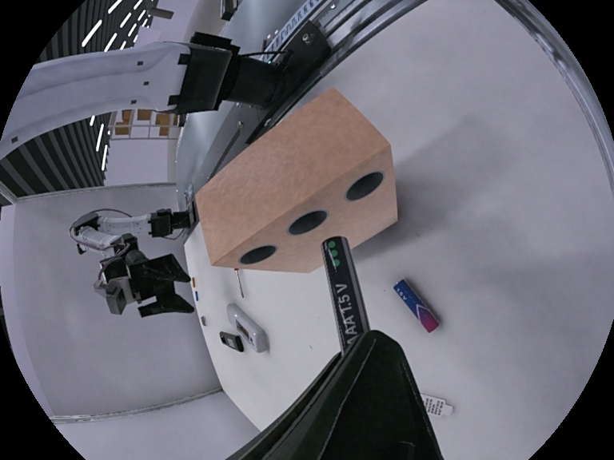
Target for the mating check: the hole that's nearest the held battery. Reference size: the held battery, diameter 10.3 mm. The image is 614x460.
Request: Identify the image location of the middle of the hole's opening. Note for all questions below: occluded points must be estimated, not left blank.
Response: (308, 223)
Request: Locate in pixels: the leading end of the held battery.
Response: (334, 242)
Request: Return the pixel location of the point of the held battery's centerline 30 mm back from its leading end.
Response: (352, 323)
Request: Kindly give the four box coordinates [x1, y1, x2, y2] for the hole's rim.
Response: [288, 210, 326, 234]
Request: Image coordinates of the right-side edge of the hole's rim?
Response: (326, 213)
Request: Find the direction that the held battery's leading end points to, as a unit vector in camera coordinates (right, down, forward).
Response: [-0.14, -0.82, 0.55]
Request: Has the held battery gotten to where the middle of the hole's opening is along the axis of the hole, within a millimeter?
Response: no
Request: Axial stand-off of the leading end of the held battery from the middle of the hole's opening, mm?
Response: 11.5 mm
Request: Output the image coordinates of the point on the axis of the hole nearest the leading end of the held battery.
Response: (321, 249)
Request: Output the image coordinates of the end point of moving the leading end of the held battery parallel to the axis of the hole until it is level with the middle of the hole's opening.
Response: (320, 216)
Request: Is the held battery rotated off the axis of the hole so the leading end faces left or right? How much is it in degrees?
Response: right, 13°
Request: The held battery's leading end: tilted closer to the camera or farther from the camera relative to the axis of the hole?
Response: farther
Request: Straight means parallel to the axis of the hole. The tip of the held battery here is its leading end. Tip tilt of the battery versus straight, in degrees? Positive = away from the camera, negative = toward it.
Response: +14°
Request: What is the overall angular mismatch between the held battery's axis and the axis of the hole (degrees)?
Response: 19°
